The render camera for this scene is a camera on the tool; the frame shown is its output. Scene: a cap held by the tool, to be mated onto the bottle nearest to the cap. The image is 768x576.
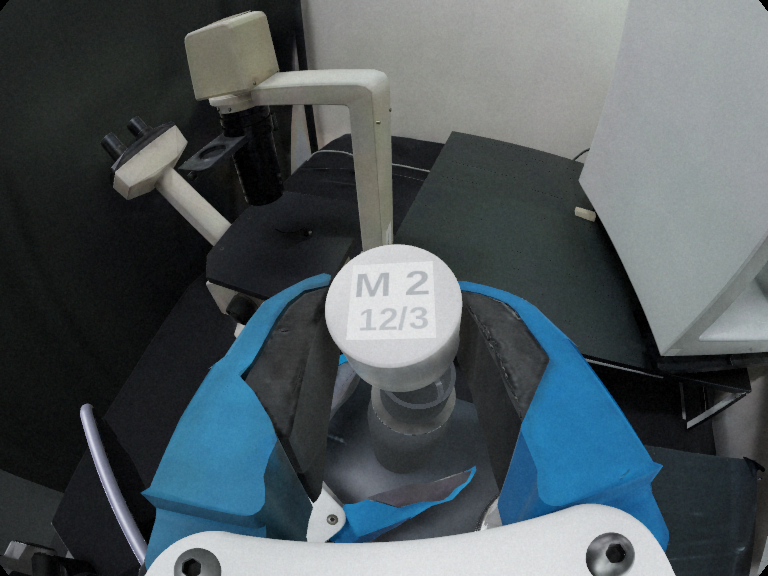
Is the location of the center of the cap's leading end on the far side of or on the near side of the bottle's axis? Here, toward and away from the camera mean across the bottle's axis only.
near side
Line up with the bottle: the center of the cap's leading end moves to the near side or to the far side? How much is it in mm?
far side, 3.3 mm
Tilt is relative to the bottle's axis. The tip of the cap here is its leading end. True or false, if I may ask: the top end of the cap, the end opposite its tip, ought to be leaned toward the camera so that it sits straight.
False
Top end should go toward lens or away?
away
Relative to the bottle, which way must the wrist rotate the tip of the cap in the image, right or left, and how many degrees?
Left, 6.3 degrees
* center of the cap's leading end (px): (401, 334)
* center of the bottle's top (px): (417, 372)
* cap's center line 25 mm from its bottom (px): (392, 302)
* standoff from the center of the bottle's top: 36.5 mm
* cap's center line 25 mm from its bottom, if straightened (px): (403, 289)
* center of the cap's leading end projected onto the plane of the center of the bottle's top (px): (398, 376)
